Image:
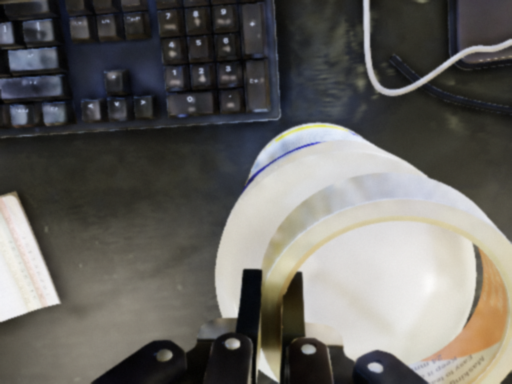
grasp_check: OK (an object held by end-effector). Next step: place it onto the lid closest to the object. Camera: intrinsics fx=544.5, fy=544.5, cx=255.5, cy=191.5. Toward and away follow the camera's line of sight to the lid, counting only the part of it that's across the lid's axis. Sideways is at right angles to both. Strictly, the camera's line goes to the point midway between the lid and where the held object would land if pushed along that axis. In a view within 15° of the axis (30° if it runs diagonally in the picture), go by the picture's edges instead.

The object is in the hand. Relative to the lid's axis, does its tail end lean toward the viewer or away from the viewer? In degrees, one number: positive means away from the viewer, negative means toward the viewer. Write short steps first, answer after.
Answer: Leading end at [379, 286]
20 mm back along its center line: [390, 316]
If it were straight, that would be at [389, 306]
The difference has a component of 10.2 px away from the viewer
At about 2.72 px/mm, that's 10.2 / 2.72 = 3.7 mm
Its tail end leans asin(3.7 / 20) = 11° that way, so its leading end points toward the viewer
Final answer: 11
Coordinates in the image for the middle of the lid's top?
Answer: [344, 286]
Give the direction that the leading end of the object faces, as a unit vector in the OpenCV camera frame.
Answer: [0.04, -0.36, 0.93]
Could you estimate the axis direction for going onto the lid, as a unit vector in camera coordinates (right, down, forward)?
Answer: [0.06, -0.17, 0.98]
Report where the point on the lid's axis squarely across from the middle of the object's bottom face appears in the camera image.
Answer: [346, 295]
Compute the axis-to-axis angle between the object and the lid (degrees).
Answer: 11
